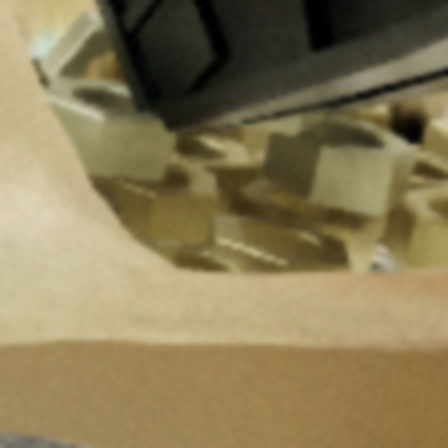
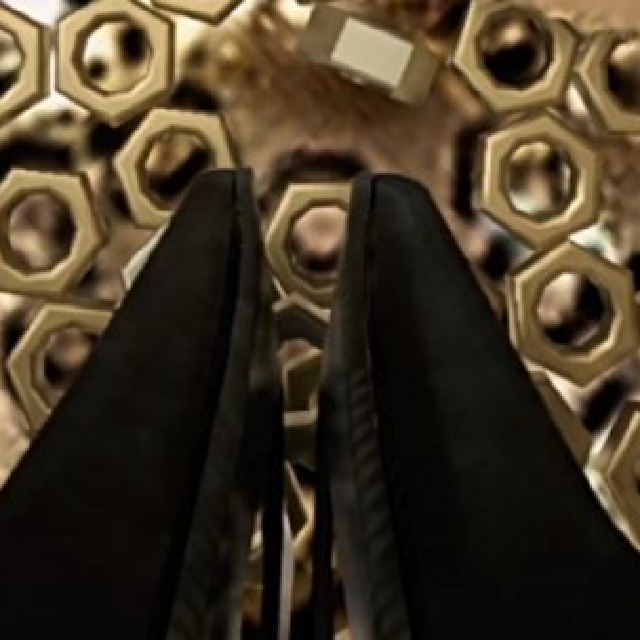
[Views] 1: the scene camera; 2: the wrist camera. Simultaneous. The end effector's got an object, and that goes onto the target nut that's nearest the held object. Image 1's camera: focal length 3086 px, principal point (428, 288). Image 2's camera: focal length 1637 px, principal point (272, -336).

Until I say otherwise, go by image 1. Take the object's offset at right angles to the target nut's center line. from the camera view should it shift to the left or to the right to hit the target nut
to the right
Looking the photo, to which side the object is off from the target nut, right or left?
Left
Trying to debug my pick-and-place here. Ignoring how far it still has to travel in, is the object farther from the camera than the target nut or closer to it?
Farther
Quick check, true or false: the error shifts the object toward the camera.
False
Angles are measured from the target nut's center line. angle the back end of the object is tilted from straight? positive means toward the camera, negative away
+3°
